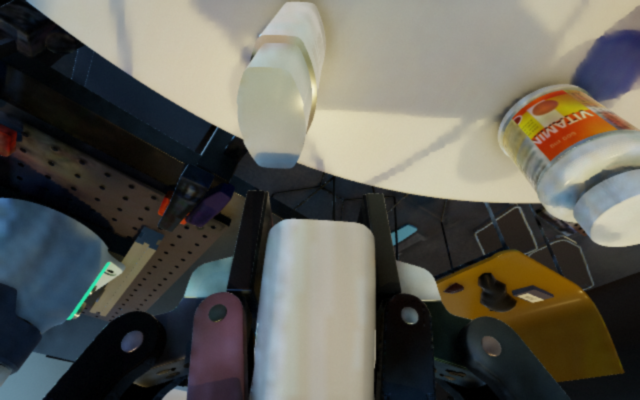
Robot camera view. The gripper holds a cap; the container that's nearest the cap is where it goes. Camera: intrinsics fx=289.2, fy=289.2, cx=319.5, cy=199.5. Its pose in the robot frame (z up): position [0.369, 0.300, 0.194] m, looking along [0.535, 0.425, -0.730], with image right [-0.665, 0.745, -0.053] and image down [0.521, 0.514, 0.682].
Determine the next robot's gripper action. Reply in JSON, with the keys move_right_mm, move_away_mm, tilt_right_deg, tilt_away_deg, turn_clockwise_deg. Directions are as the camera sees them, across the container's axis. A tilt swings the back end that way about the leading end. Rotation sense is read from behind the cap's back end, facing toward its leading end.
{"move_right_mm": -22.0, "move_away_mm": -8.9, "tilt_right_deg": -5, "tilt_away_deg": -27, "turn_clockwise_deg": 0}
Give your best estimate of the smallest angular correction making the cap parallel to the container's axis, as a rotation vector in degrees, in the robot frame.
[18, -21, 0]
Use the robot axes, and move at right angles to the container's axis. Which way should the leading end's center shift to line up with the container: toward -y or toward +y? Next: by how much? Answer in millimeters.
23.5 mm -y
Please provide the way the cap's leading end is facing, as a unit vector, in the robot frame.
[-0.35, -0.30, -0.89]
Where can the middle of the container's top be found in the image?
(272,124)
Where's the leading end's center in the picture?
(320,241)
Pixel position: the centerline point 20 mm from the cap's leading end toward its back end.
(316,317)
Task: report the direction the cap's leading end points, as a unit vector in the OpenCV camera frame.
[0.06, -0.94, 0.34]
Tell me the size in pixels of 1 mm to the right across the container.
2.8
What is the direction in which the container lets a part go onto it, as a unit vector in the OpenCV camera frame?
[0.05, -0.68, 0.73]
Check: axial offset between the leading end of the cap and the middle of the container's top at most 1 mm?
no
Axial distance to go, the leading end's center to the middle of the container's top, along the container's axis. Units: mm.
42.1 mm
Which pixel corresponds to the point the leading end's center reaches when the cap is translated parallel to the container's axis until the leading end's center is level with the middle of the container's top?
(326,156)
